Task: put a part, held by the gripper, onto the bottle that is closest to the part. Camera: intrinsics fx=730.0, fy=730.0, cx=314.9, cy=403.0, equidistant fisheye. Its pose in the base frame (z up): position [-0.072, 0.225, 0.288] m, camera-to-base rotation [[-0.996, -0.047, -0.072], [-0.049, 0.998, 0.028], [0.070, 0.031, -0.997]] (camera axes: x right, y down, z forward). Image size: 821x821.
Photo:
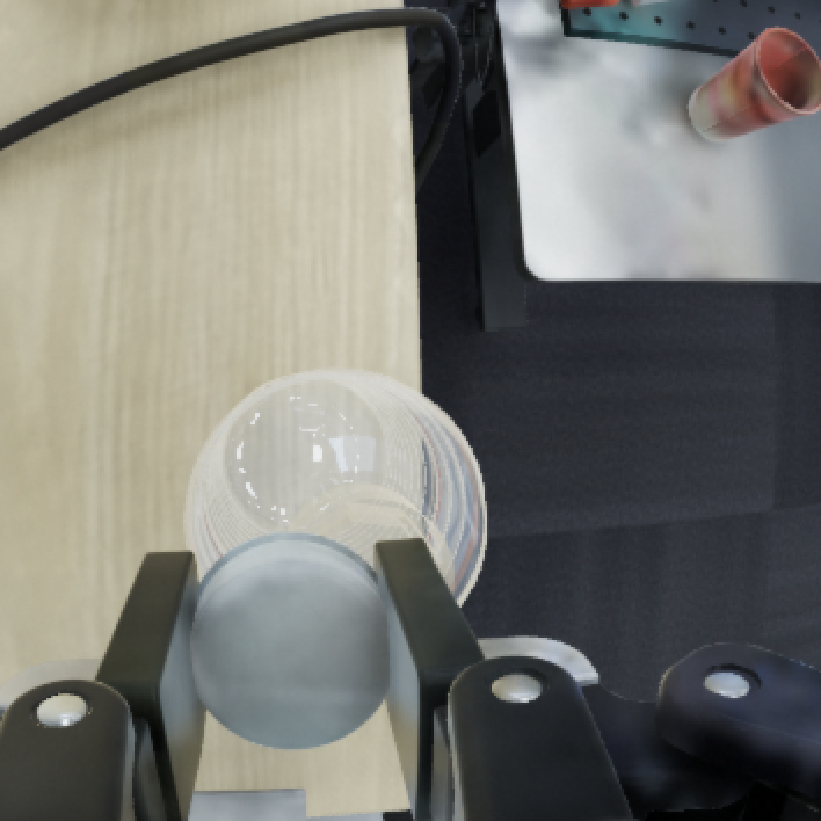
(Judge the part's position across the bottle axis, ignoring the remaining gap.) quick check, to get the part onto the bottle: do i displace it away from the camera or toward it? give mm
toward the camera, 2.4 mm
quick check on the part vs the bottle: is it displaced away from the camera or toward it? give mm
away from the camera, 2.4 mm
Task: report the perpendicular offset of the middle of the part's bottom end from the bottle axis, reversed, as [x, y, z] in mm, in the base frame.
[-11.3, -6.4, 0.0]
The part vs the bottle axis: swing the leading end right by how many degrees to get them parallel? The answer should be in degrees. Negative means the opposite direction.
-1
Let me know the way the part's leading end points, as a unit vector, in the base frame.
[-0.02, -0.02, -1.00]
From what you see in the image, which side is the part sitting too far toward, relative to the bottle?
The left
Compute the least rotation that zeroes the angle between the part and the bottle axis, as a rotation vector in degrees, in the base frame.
[1, -1, 0]
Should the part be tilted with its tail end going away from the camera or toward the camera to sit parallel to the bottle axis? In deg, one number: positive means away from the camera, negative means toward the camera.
-1
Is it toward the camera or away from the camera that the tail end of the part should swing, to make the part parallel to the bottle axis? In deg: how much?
1° toward
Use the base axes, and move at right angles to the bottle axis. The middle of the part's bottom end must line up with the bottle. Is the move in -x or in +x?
-x
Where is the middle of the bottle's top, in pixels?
x=370, y=584
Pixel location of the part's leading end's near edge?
x=261, y=535
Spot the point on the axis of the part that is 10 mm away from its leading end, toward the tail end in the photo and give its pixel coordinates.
x=292, y=656
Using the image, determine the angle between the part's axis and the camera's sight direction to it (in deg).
20
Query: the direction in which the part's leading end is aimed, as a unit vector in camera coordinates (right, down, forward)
[-0.05, -0.05, 1.00]
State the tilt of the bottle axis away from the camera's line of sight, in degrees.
18
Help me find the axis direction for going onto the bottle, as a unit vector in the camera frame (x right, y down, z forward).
[-0.07, -0.03, 1.00]
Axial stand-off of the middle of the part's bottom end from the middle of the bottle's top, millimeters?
2.5 mm
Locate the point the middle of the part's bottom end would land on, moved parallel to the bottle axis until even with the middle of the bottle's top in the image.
x=290, y=624
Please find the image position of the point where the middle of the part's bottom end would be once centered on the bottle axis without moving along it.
x=373, y=589
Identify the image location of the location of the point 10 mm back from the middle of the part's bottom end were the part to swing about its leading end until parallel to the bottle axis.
x=294, y=655
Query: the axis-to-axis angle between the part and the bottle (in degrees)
1
